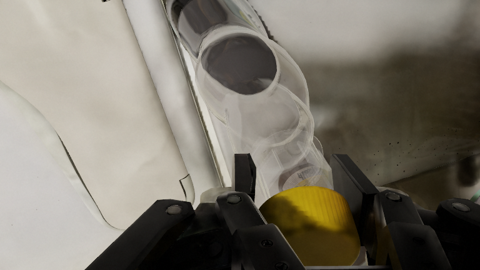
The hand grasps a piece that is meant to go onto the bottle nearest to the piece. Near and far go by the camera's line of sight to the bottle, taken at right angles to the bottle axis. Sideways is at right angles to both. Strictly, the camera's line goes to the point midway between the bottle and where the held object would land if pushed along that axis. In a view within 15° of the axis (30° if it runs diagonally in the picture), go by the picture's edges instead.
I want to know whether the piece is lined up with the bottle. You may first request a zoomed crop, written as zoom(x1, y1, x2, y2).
zoom(210, 100, 370, 260)
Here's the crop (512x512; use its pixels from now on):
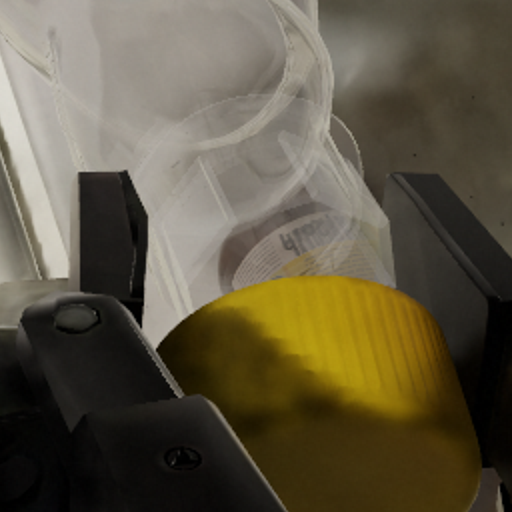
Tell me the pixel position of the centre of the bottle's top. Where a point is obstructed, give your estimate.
(288, 287)
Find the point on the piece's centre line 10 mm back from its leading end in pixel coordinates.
(310, 450)
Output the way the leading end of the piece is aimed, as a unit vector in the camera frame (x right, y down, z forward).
[-0.05, -0.64, 0.77]
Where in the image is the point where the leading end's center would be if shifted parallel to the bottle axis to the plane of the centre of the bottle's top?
(257, 296)
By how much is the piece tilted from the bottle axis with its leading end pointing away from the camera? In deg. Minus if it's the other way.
-2.8
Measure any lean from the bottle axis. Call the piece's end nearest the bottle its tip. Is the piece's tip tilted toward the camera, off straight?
Yes.
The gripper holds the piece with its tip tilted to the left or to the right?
The tip is tilted to the right.
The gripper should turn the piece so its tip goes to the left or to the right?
So the tip goes to the left.
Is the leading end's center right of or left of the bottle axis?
Left
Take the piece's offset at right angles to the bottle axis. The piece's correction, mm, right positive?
4.0 mm
